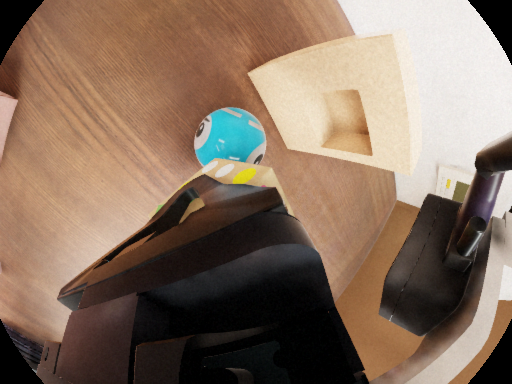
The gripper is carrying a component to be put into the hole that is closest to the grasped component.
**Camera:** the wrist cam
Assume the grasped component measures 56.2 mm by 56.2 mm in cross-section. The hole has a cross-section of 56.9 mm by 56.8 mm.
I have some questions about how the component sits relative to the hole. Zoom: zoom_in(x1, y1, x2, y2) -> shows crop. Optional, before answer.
zoom_in(160, 20, 460, 320)
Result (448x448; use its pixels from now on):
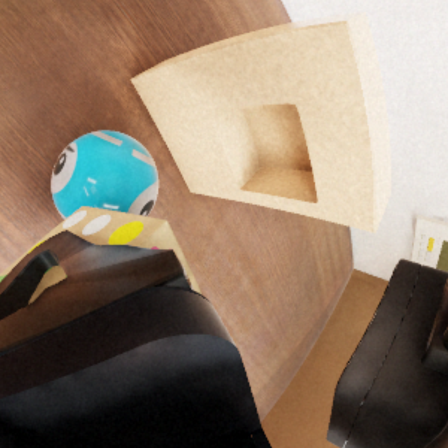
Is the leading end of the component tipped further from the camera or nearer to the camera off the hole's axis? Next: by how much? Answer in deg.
further, 6°
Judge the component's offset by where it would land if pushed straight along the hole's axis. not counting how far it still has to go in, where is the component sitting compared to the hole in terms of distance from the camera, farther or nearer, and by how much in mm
nearer, 5.4 mm
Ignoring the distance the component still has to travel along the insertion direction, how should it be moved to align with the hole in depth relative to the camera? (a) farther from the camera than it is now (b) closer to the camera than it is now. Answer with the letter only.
a
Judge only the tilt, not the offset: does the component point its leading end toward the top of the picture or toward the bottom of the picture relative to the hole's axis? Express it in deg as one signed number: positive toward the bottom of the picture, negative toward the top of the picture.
0
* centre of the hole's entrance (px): (263, 154)
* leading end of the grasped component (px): (149, 266)
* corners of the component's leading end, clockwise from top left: (83, 204), (169, 217), (222, 334), (139, 292)
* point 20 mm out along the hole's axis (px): (243, 173)
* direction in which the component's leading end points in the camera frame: [0.68, -0.64, 0.35]
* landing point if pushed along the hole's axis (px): (267, 148)
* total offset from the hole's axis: 5.4 mm
